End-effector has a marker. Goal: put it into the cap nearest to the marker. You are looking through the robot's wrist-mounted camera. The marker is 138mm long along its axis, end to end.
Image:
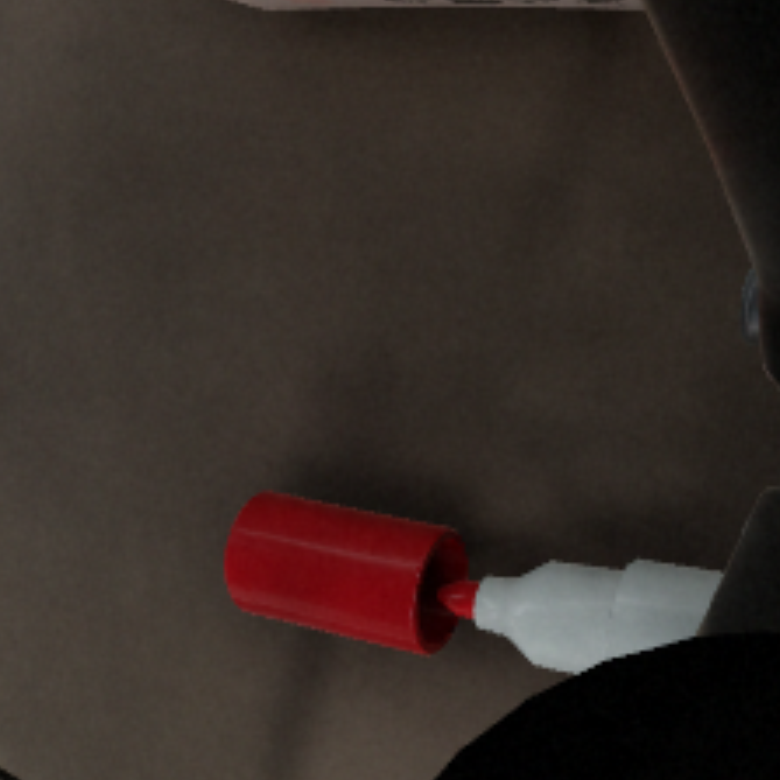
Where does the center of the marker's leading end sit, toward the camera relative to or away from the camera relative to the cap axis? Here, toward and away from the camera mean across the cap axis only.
Toward
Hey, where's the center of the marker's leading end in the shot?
(440, 593)
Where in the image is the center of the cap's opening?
(442, 592)
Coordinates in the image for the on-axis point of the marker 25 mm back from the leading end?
(631, 628)
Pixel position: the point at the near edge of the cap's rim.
(420, 587)
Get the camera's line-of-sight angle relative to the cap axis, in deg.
67°
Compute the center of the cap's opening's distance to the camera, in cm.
15.0 cm
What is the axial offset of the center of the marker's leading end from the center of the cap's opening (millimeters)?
1.3 mm
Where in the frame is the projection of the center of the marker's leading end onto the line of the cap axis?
(451, 594)
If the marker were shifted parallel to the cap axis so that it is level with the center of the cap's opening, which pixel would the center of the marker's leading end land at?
(430, 591)
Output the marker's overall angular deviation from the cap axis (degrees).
1°
